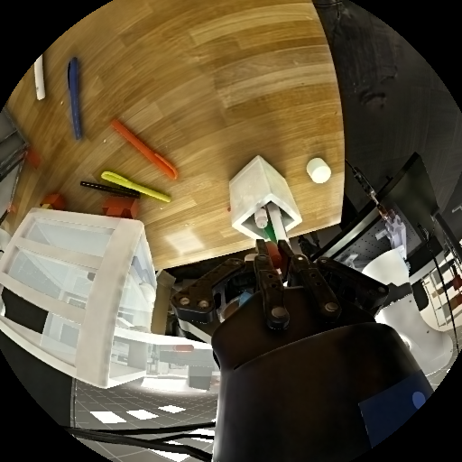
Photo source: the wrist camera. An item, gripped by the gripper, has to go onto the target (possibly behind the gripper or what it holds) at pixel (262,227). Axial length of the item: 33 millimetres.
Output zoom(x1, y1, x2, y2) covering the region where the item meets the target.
zoom(210, 200, 310, 300)
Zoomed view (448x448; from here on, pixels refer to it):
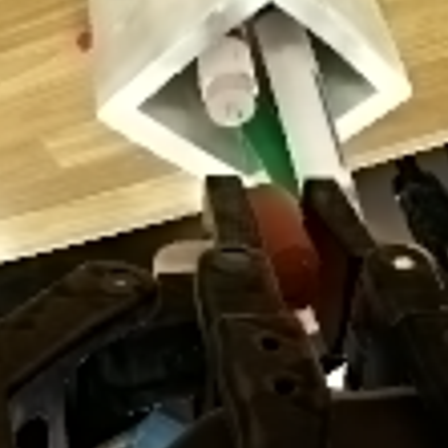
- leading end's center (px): (263, 215)
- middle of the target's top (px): (234, 122)
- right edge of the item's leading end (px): (297, 208)
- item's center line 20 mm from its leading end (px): (279, 252)
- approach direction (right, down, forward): [-0.03, -0.76, 0.65]
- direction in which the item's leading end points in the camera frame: [0.04, -0.28, 0.96]
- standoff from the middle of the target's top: 26.7 mm
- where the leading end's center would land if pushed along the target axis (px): (245, 126)

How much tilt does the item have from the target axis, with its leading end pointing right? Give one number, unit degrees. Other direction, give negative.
-5

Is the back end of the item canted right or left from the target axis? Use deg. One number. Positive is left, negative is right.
-5

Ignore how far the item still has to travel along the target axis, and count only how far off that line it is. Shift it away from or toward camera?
Toward

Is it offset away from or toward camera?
Away

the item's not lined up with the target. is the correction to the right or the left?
to the left

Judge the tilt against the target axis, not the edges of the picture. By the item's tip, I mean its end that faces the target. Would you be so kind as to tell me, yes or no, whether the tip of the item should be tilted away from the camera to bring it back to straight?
No

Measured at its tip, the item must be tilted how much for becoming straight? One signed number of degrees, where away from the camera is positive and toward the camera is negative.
-33°
